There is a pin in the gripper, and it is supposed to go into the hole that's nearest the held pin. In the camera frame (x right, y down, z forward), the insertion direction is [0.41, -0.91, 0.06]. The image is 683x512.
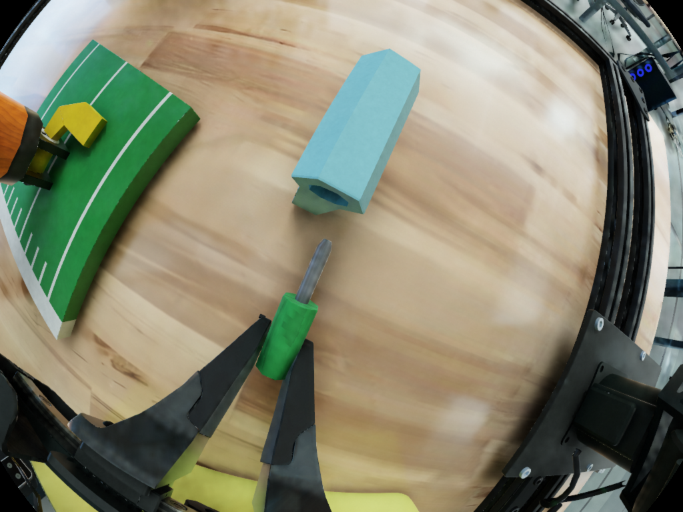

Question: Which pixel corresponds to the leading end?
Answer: (327, 240)

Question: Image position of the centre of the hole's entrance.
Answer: (328, 195)

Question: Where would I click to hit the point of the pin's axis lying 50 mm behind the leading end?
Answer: (275, 361)

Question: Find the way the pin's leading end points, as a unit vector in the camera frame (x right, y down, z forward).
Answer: [0.41, -0.91, -0.06]

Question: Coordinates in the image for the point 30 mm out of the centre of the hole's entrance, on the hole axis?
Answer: (288, 281)

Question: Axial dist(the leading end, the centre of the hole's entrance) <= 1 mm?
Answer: No

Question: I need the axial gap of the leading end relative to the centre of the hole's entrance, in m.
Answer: 0.0124 m

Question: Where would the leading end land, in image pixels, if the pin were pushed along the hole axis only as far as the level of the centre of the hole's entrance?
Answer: (342, 208)

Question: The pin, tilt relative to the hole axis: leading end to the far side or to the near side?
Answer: Near side

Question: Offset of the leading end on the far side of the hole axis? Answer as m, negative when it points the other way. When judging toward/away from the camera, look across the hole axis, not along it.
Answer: 0.0074
